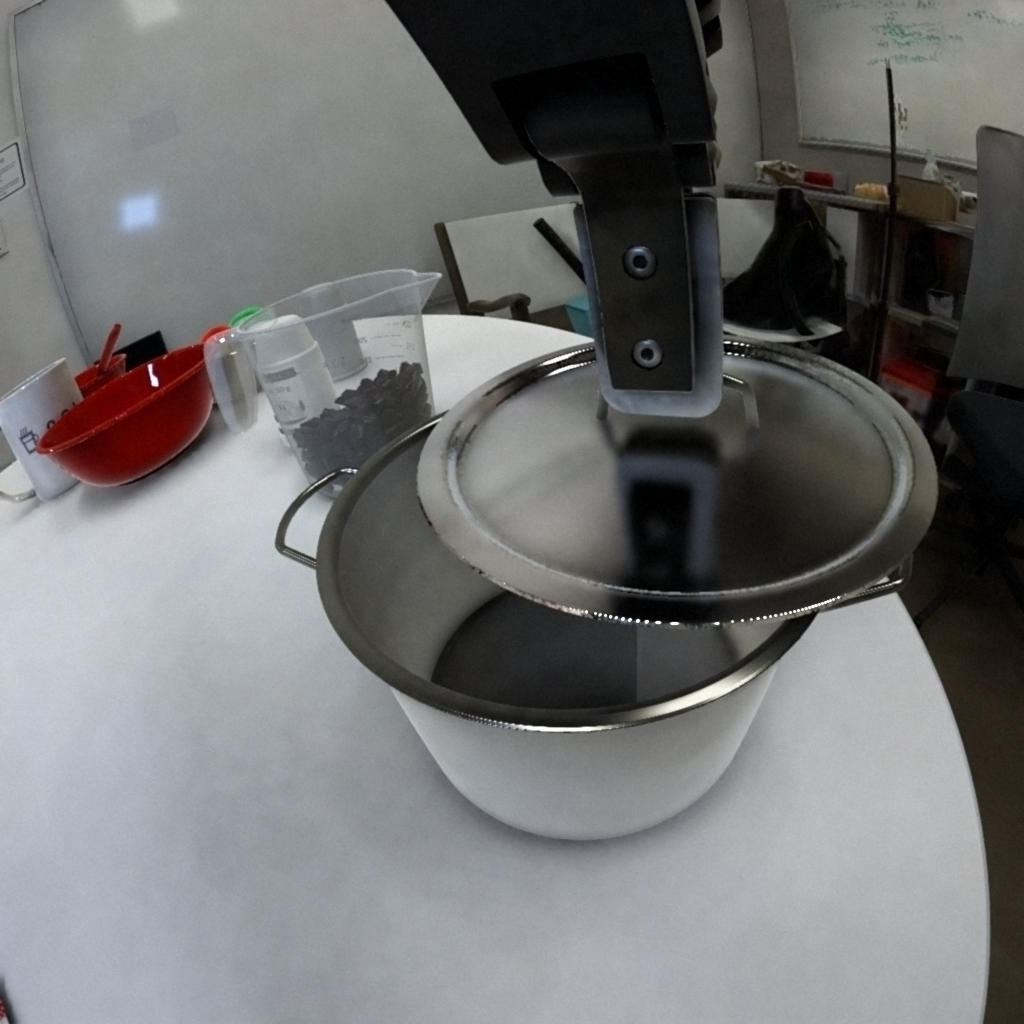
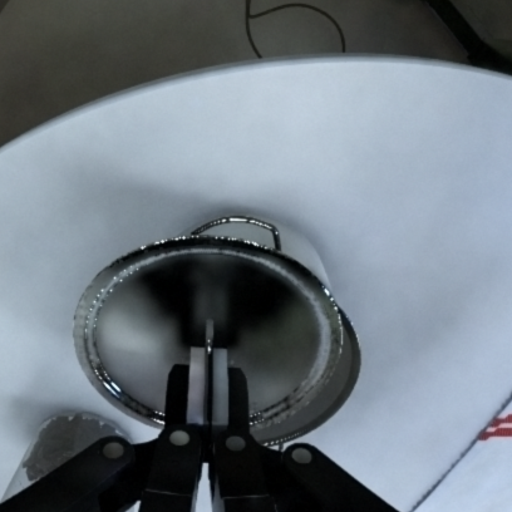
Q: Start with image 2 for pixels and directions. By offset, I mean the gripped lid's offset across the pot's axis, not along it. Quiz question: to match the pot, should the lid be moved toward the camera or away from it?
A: Away from it

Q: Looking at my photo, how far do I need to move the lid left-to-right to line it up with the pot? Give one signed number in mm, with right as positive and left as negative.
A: +13.8 mm

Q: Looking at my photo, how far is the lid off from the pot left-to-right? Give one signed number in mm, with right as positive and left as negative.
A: -13.8 mm

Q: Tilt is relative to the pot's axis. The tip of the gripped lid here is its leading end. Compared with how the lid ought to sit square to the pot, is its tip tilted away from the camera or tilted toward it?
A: Toward it

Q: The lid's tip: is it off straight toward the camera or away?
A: Toward, by 3°.
